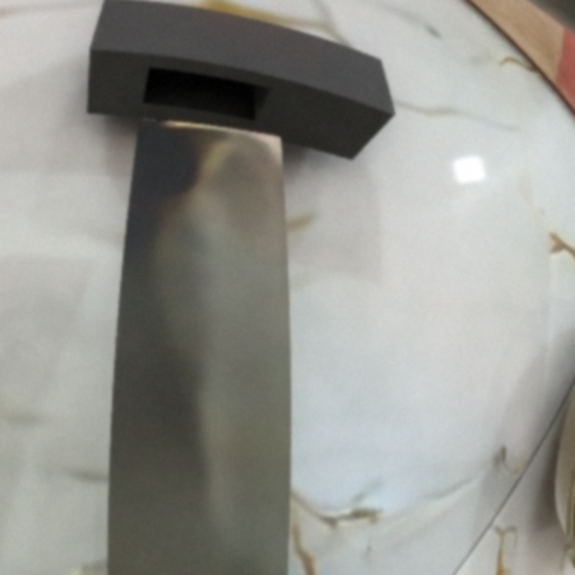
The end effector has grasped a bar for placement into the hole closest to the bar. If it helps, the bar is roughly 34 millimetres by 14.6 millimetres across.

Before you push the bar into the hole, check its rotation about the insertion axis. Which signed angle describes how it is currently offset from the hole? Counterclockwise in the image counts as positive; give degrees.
+4°
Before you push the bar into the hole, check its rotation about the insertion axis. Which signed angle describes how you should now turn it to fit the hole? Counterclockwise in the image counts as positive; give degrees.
-4°
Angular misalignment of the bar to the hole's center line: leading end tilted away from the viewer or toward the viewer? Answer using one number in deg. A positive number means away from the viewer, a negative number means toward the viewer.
2
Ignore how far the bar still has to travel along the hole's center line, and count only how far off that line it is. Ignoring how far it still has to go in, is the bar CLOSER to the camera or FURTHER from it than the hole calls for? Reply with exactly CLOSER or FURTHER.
CLOSER
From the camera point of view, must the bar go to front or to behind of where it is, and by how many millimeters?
To behind, 7.8 mm
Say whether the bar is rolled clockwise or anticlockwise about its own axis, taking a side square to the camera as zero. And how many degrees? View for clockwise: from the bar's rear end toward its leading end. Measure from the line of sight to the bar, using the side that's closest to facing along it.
Clockwise, 8 degrees
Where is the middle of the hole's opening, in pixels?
(205, 93)
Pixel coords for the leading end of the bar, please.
(206, 144)
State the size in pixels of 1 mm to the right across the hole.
3.5
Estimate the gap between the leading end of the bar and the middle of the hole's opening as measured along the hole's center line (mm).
27.9 mm
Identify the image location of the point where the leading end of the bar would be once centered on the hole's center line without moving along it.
(203, 161)
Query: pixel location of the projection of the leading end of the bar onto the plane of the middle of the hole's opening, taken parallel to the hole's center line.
(208, 75)
